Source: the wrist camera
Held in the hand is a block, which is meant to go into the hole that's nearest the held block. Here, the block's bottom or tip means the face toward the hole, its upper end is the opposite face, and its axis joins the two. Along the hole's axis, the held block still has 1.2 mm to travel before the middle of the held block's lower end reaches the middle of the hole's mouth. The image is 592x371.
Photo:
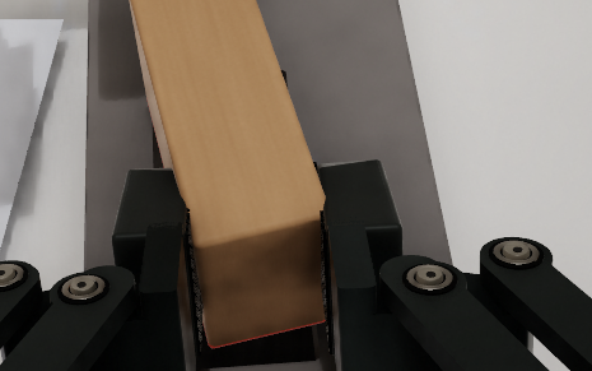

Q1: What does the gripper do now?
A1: Twist the block 10° clockwise, as seen from its upper end. Then push it straight in.
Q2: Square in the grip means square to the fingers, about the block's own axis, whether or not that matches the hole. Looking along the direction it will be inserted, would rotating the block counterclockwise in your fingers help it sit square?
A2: No
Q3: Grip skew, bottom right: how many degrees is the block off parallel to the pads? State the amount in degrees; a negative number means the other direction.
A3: 0
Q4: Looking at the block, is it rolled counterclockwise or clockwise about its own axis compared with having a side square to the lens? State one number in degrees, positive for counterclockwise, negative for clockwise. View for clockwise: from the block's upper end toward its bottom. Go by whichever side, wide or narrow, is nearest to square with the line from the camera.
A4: 9
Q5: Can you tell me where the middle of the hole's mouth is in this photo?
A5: (227, 207)
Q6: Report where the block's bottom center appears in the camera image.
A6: (230, 201)
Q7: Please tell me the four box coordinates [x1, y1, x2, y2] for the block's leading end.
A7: [145, 74, 328, 351]
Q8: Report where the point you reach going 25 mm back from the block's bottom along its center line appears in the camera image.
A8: (220, 104)
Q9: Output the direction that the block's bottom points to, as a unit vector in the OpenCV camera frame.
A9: [0.10, 0.61, 0.79]
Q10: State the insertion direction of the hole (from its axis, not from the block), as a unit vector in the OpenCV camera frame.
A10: [0.12, 0.61, 0.79]
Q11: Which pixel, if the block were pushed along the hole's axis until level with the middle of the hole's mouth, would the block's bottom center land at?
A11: (230, 205)
